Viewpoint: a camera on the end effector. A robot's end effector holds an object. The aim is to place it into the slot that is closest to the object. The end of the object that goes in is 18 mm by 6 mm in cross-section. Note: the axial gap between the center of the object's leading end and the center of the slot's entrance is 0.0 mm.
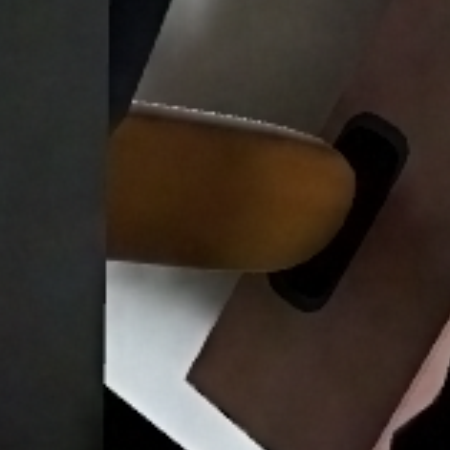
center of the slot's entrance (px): (336, 212)
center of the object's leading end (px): (334, 212)
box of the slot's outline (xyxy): [278, 126, 396, 298]
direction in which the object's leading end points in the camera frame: [0.71, 0.09, 0.69]
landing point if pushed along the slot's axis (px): (334, 212)
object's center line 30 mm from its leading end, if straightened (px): (167, 163)

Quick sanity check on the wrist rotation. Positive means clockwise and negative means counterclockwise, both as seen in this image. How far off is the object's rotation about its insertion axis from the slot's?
5°

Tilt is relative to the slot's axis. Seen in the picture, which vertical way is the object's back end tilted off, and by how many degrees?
Down, 5°
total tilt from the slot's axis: 5°
